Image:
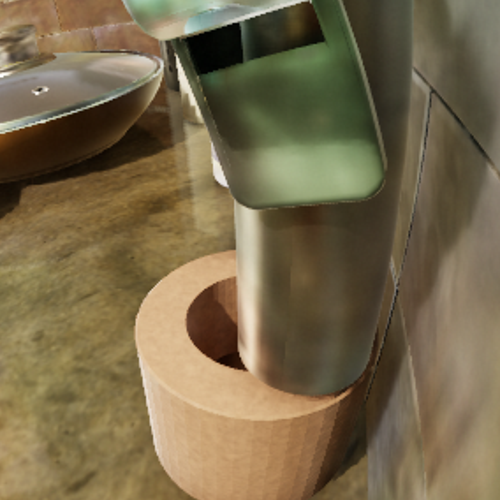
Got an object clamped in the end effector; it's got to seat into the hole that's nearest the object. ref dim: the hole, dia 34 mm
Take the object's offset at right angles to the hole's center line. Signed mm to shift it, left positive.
11.0 mm
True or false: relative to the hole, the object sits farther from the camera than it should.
False
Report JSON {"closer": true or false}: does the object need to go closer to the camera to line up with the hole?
{"closer": false}
